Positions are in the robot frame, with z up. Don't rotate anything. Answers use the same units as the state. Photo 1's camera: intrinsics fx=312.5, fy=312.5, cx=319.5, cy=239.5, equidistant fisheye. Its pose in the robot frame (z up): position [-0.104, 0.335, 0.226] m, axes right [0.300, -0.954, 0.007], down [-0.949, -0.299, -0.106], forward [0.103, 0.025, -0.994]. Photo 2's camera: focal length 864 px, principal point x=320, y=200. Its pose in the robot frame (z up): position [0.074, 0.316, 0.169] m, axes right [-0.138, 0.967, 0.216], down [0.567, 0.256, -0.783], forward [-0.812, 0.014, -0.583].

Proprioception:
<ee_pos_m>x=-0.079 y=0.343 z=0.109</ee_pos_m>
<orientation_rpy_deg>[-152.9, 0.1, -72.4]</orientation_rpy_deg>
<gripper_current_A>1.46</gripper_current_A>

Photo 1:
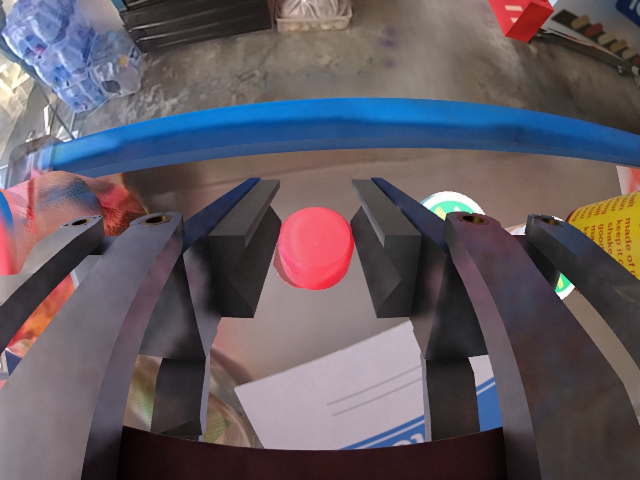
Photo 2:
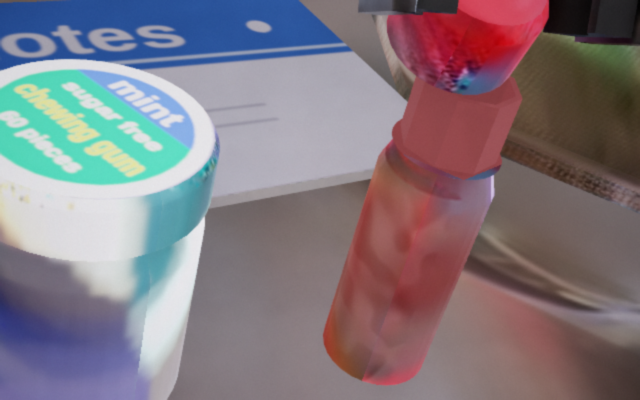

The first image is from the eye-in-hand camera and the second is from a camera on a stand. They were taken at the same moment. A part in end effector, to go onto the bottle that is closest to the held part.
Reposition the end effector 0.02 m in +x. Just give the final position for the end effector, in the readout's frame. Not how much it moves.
x=-0.059 y=0.343 z=0.109

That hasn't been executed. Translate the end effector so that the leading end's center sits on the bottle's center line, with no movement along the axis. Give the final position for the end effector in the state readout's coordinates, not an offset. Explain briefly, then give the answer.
Now at x=-0.079 y=0.343 z=0.109
Move by x=-0.002 y=0.007 z=0.000
x: -0.079 - 0.002 = -0.081
y: 0.343 + 0.007 = 0.350
z: 0.109 + 0.000 = 0.109
Final answer: x=-0.081 y=0.350 z=0.109
